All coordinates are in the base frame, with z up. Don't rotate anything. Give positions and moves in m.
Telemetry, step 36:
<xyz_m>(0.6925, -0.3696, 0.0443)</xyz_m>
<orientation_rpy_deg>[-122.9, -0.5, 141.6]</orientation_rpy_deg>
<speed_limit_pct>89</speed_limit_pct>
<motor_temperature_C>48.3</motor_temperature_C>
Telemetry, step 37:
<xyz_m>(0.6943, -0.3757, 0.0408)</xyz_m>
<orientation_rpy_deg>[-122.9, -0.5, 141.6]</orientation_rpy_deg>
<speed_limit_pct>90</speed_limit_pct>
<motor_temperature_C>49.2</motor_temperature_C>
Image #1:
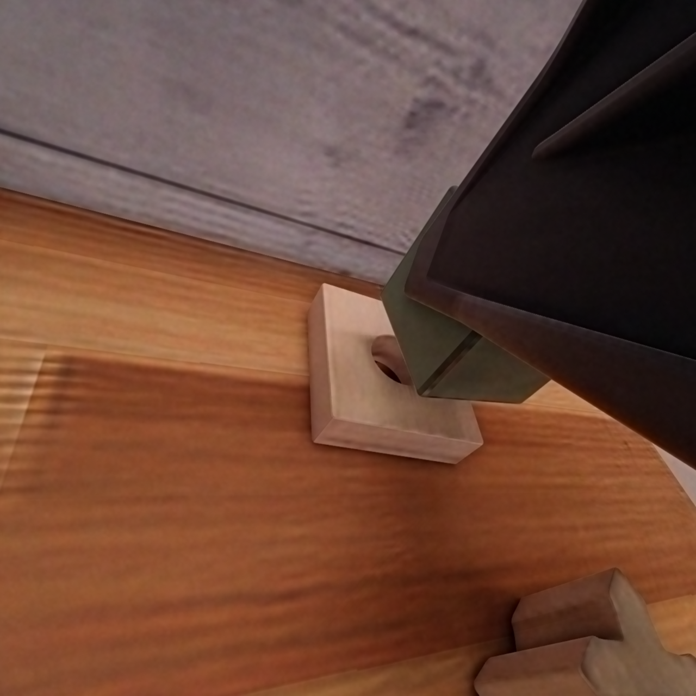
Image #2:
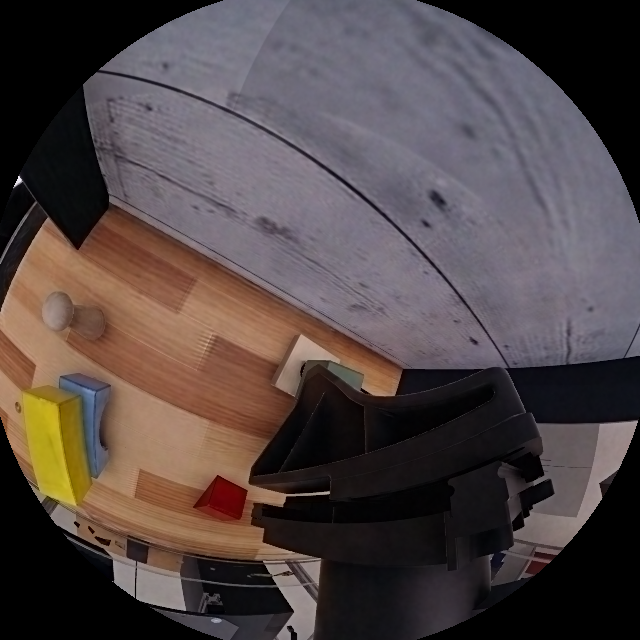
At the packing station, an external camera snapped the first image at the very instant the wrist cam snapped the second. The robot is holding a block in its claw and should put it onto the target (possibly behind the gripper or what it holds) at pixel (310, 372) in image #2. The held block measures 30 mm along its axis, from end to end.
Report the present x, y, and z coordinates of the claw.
(0.6943, -0.3757, 0.0408)
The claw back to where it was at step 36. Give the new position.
(0.6925, -0.3696, 0.0443)
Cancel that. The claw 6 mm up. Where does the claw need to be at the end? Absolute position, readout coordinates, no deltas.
(0.6943, -0.3757, 0.0468)
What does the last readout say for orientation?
[-122.9, -0.5, 141.6]
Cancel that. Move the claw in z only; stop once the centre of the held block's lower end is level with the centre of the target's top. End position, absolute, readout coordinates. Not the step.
(0.6943, -0.3757, 0.0258)
